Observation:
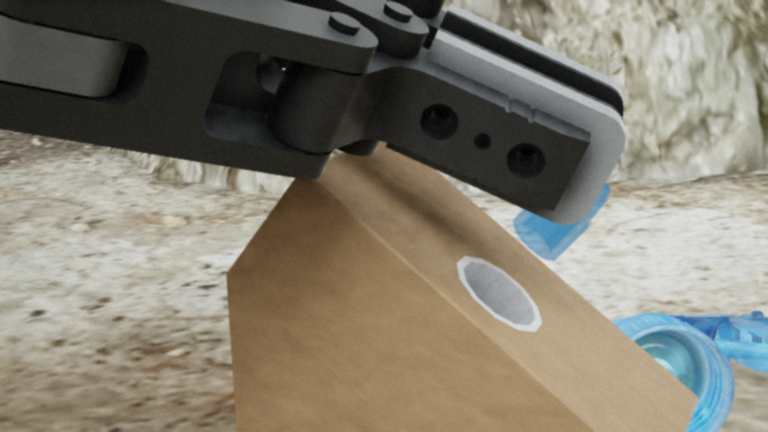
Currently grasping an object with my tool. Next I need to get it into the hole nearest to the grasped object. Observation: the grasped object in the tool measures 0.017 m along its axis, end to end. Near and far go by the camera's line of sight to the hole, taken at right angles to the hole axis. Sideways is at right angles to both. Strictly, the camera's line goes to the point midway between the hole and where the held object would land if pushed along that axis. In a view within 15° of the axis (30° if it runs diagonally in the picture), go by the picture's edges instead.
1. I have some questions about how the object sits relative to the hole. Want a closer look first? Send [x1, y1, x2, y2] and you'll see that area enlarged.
[370, 160, 560, 350]
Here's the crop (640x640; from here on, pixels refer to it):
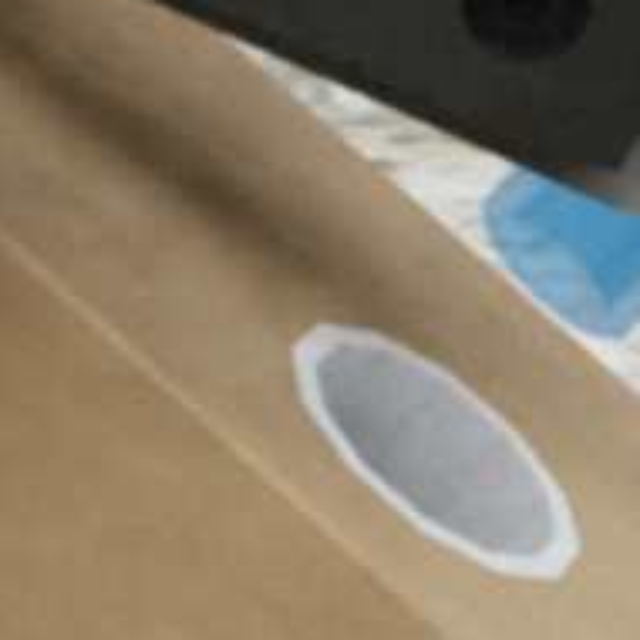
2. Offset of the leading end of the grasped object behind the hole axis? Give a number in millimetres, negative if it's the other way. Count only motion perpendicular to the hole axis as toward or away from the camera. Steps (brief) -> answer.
Leading end at (553, 269), hole at (436, 448)
Gap along the axis ≈ 13.9 mm
Pushed straight in, it lands at (406, 441)
Its miss has a component of 14.0 px toward the viewer
Scale that way ≈ 6.89 px/mm
Offset = 14.0 / 6.89 = 2.0 mm
Final answer: -2.0
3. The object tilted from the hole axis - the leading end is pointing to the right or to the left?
Left
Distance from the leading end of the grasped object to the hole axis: 2.6 mm
